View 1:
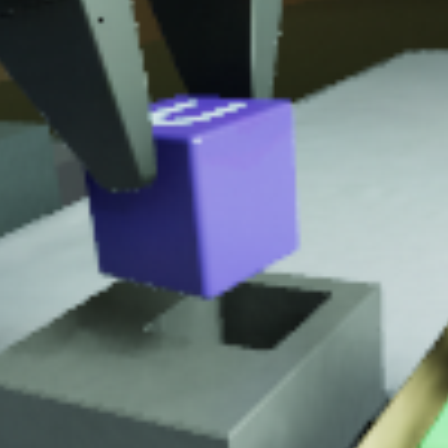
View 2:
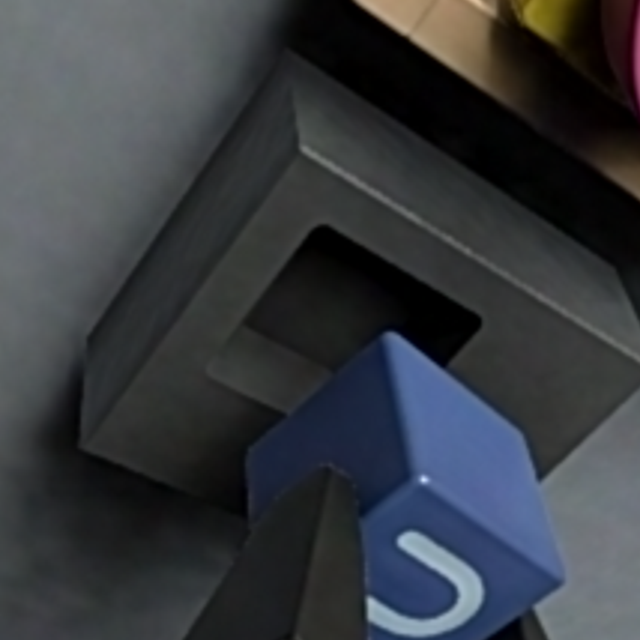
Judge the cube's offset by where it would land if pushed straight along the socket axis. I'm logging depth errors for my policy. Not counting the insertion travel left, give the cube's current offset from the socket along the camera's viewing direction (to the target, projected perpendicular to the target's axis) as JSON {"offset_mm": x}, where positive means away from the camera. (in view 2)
{"offset_mm": 8.0}
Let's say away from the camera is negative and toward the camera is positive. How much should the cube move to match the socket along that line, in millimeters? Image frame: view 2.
+8.0 mm
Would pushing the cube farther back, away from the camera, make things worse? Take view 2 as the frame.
Yes
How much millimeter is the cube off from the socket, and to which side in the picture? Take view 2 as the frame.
3.4 mm to the right
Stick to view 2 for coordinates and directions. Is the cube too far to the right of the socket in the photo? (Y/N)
Y
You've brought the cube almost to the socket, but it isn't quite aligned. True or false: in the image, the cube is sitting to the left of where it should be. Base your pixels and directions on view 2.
False
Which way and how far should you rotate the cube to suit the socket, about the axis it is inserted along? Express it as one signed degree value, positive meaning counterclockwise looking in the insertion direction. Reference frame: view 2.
+9°
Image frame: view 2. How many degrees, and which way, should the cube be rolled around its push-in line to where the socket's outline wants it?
9° counterclockwise.
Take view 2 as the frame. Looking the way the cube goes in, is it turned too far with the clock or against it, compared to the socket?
With it
